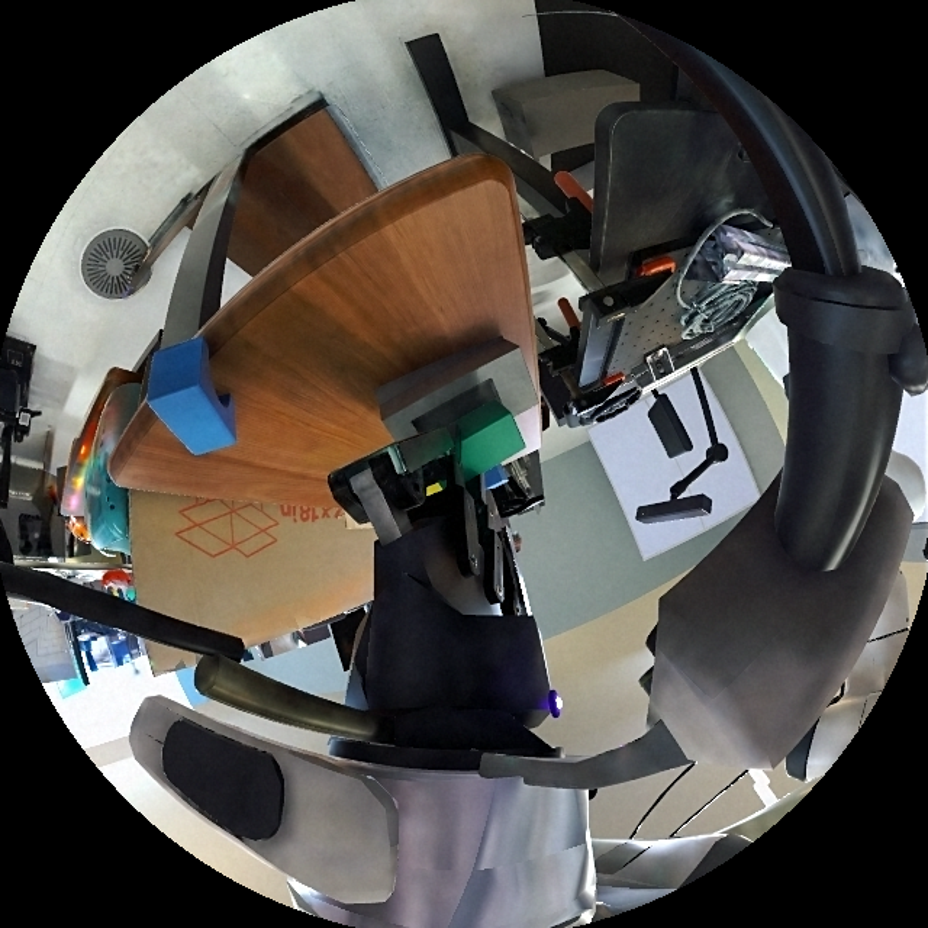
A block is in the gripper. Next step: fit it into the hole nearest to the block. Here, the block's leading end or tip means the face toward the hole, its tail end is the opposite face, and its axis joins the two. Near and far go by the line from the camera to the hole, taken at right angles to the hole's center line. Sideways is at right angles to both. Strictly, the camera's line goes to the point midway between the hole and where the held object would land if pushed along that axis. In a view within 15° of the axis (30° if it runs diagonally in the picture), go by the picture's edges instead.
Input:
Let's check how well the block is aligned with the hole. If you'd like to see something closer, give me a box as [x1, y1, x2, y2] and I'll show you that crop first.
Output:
[380, 350, 550, 520]
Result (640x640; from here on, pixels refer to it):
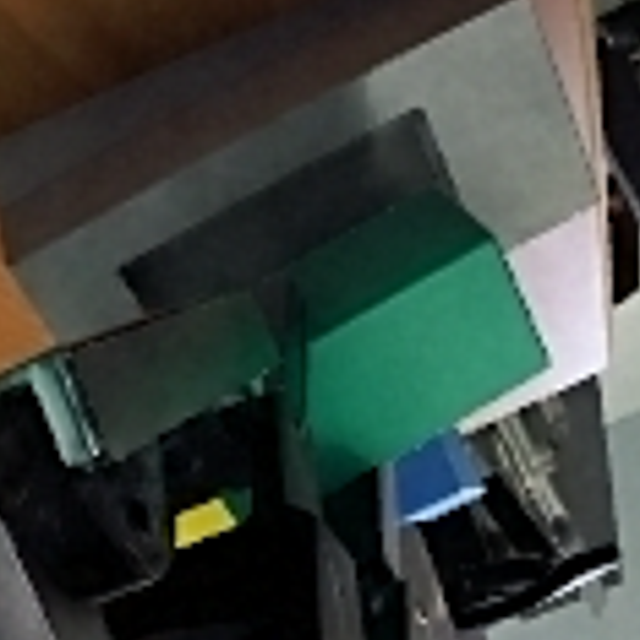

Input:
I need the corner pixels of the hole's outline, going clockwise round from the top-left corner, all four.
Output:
[111, 271], [421, 104], [476, 237], [188, 395]

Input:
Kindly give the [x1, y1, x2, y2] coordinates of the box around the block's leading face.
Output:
[142, 180, 493, 461]

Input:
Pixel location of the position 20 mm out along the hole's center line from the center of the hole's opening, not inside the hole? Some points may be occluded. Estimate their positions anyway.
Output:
[335, 300]

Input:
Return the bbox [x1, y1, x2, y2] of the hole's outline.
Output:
[111, 104, 476, 395]

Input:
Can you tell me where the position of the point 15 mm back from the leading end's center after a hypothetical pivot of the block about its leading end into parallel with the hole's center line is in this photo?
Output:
[349, 363]

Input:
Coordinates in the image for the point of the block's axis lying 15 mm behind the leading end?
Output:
[346, 359]

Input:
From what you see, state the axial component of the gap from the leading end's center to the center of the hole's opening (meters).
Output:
0.004

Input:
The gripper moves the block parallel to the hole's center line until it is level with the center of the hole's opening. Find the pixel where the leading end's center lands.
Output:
[317, 315]

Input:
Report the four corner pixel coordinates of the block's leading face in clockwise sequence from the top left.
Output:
[142, 348], [434, 180], [493, 303], [218, 461]

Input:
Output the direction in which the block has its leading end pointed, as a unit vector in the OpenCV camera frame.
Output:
[-0.26, -0.47, 0.85]

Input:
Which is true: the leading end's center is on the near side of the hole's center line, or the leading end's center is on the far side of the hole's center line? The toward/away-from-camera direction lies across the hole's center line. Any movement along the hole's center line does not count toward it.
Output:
Far side

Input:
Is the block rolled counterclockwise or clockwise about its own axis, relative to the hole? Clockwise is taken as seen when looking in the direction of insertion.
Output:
Counterclockwise

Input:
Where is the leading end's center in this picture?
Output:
[323, 324]

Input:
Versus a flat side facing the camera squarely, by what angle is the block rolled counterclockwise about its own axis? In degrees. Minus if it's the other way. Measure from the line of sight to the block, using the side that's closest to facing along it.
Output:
-3

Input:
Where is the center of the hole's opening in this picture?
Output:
[301, 252]

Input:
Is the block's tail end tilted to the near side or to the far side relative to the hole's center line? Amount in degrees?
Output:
4 deg to the near side
